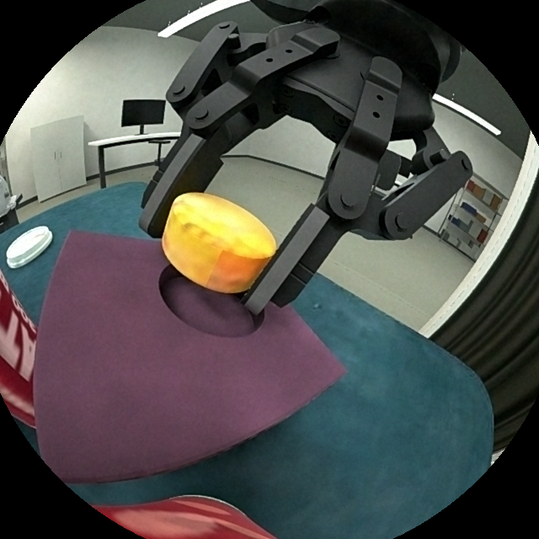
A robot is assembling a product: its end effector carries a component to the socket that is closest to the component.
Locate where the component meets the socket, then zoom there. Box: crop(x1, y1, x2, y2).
crop(100, 170, 310, 380)
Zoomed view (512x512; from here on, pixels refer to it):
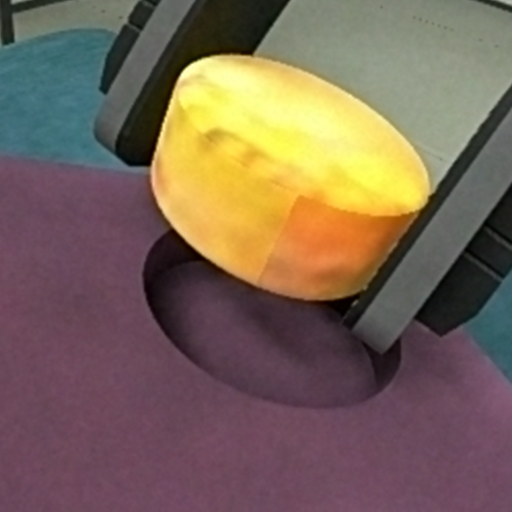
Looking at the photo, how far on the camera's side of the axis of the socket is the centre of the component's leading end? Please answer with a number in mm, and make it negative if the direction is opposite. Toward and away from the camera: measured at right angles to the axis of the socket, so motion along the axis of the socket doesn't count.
-3.3
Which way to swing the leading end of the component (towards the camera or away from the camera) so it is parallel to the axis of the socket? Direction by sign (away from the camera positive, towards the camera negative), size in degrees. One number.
-8
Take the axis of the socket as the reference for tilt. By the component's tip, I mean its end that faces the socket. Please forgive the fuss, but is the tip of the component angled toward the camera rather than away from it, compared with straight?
No
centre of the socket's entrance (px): [278, 297]
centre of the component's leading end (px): [272, 208]
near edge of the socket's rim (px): [246, 394]
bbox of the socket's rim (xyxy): [142, 217, 401, 408]
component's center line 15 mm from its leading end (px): [313, 126]
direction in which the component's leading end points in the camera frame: [-0.51, 0.71, 0.49]
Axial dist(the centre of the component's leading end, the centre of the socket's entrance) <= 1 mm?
no
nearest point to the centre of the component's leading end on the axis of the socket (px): [307, 234]
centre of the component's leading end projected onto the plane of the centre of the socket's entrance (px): [246, 271]
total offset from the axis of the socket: 7.3 mm
